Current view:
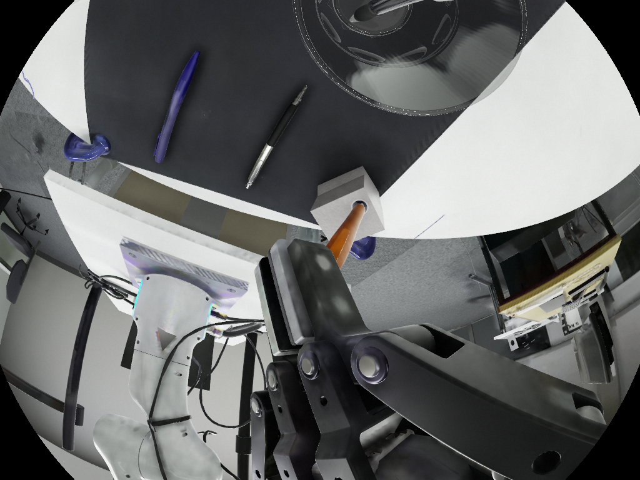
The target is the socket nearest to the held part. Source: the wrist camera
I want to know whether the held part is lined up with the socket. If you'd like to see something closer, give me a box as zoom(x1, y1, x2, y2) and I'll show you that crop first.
zoom(320, 170, 420, 270)
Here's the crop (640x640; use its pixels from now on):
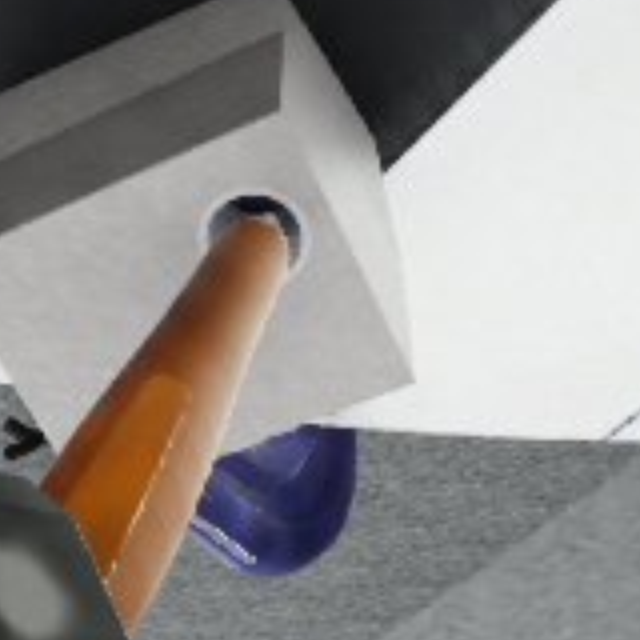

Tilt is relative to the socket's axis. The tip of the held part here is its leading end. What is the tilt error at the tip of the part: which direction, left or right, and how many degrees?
Right, 7°

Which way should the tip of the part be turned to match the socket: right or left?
Left

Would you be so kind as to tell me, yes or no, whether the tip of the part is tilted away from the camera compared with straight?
Yes

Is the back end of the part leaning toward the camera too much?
Yes

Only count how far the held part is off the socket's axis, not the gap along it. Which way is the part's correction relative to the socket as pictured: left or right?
Left

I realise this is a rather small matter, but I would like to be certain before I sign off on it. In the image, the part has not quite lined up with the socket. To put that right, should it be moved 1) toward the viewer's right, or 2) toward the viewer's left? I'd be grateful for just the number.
2

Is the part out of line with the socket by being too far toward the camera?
Yes

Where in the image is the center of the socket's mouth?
(254, 239)

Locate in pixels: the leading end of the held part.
(269, 222)

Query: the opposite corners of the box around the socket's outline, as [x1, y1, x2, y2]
[205, 194, 302, 282]

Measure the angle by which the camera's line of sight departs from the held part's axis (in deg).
16

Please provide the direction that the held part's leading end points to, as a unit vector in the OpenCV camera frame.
[0.30, -0.38, 0.88]

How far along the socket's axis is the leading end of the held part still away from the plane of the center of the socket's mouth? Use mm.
2 mm

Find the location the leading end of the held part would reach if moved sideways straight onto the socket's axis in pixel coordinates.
(253, 245)

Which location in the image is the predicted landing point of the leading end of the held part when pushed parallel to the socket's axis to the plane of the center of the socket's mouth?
(269, 216)
